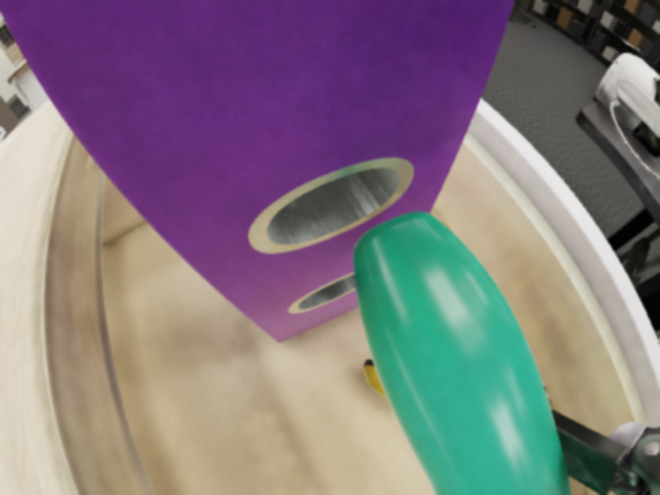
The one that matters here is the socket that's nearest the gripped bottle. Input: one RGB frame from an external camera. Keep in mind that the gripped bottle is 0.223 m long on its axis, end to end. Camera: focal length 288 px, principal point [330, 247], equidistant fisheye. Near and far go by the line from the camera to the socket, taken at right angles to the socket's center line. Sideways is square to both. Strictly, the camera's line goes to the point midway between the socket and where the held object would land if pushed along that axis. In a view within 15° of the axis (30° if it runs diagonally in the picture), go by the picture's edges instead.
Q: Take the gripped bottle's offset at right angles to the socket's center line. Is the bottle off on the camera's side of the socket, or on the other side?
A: the other side

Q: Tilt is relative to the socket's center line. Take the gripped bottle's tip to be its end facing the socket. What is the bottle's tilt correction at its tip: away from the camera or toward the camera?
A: The tip needs 9° away from the camera.

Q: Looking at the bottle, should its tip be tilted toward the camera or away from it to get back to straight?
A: away

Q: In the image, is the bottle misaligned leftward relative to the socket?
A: No

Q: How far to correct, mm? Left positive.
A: 10 mm

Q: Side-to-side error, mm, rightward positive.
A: 10 mm

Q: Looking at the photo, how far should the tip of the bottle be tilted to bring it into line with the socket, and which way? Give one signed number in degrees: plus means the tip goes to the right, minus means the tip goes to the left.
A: -4°
